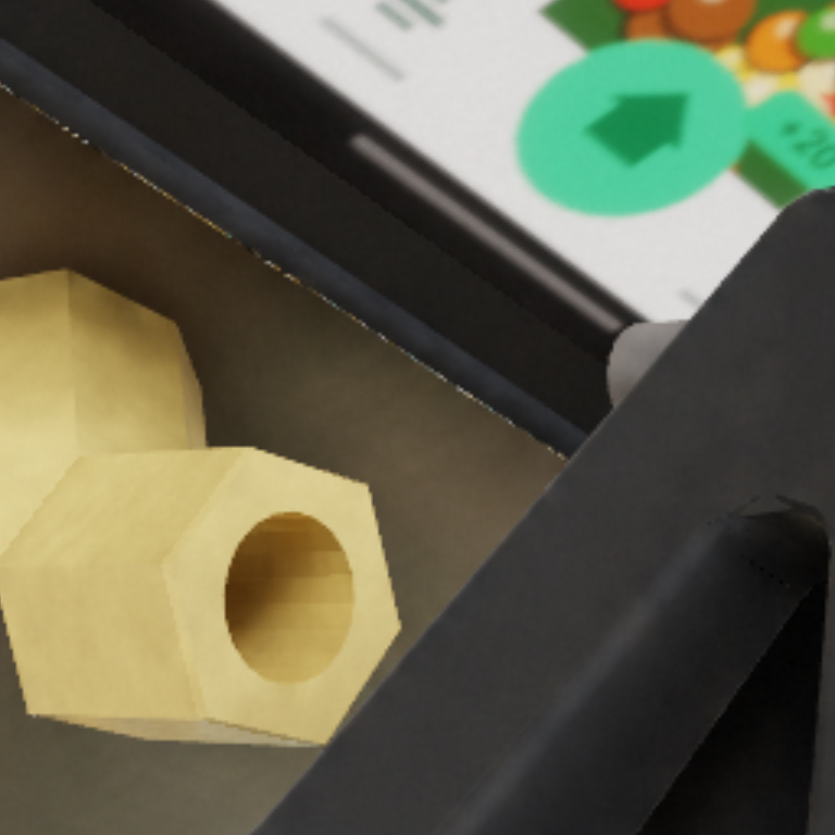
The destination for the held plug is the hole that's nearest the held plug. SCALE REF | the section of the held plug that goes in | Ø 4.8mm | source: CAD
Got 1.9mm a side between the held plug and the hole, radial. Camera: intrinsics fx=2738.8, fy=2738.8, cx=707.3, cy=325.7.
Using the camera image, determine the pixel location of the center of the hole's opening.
[290, 597]
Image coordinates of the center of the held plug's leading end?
[644, 378]
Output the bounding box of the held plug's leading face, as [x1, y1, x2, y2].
[607, 323, 680, 434]
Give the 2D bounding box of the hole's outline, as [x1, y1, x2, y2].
[224, 512, 353, 684]
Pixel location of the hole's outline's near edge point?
[223, 602]
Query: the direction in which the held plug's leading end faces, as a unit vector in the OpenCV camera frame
[-0.77, 0.07, 0.63]
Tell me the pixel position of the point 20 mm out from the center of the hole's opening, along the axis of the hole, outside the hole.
[590, 595]
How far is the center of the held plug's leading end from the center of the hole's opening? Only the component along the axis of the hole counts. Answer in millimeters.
25.9 mm
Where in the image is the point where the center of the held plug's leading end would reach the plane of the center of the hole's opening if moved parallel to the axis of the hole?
[245, 408]
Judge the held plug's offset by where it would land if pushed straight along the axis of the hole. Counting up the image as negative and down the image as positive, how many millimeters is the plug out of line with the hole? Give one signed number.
-9.4 mm
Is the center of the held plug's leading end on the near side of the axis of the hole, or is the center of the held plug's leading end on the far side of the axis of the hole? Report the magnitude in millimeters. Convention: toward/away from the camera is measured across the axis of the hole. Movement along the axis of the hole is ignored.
2.5 mm to the near side
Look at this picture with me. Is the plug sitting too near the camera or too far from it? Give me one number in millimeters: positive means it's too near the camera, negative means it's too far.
+2.5 mm
